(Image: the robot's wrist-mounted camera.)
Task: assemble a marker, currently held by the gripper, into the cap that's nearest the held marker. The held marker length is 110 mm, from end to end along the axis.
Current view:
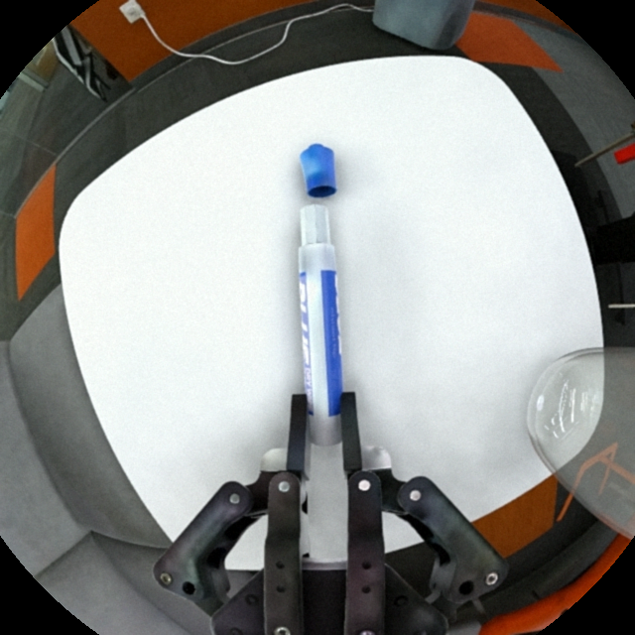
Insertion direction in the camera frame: [-0.11, -0.99, -0.02]
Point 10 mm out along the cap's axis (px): (324, 209)
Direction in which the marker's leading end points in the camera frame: [-0.05, -1.00, -0.03]
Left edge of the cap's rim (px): (308, 193)
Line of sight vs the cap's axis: 65°
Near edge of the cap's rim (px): (321, 185)
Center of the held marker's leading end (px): (314, 209)
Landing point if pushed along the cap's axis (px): (311, 184)
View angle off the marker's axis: 68°
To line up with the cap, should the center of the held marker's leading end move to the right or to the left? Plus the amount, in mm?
Right, 5 mm
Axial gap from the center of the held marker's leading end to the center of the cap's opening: 13 mm
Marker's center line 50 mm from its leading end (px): (320, 315)
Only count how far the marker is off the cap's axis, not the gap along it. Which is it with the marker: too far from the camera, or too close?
Too close to the camera, 9 mm.
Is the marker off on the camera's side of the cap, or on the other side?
the camera's side
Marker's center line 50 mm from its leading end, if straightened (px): (326, 315)
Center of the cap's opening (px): (321, 191)
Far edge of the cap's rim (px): (322, 197)
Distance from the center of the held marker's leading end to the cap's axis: 11 mm
